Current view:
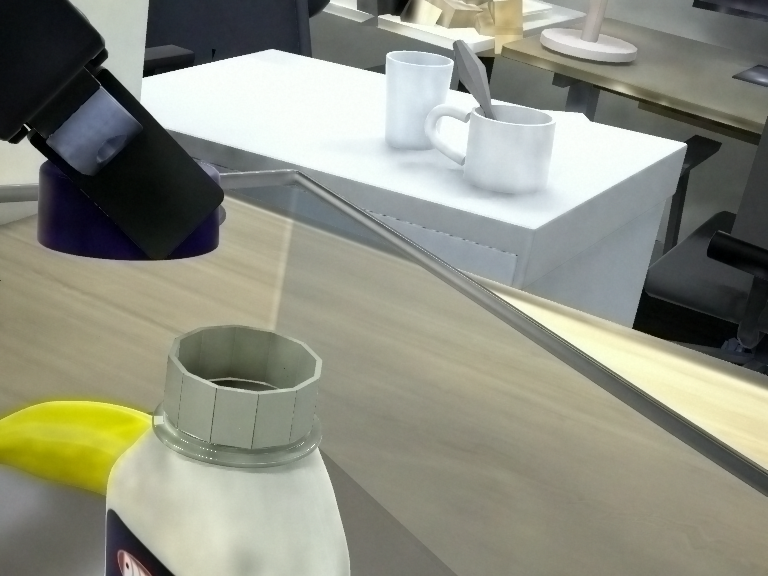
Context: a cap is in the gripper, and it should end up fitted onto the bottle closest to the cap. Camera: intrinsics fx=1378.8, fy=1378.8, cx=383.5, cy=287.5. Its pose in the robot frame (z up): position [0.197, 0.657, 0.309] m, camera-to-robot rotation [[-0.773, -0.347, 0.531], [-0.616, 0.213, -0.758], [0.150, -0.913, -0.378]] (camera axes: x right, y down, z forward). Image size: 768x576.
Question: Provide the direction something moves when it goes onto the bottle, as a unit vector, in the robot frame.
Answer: [0.00, 0.00, -1.00]

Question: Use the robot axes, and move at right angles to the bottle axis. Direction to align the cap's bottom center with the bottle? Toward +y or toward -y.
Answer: -y

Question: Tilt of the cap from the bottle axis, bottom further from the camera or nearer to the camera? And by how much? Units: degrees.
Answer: 9 degrees nearer

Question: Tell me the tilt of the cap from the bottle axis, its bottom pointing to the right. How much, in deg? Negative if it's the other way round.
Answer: 3

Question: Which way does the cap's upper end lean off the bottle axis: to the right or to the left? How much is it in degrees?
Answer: 3 degrees left

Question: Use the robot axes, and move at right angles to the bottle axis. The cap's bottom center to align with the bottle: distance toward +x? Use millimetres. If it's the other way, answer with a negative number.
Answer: -28.3

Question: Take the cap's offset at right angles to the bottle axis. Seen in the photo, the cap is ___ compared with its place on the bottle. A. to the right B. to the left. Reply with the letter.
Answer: B

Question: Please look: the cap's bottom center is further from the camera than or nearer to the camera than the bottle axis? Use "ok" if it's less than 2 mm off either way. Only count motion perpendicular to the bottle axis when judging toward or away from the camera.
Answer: Further

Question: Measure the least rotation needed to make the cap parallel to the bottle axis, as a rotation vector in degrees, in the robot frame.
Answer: [-4, -8, 0]
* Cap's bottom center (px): (128, 241)
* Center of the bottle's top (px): (246, 357)
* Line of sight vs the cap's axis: 77 degrees
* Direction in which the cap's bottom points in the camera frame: [-0.08, 0.97, 0.24]
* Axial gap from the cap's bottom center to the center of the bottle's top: 22.0 mm
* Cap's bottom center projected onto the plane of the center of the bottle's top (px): (121, 327)
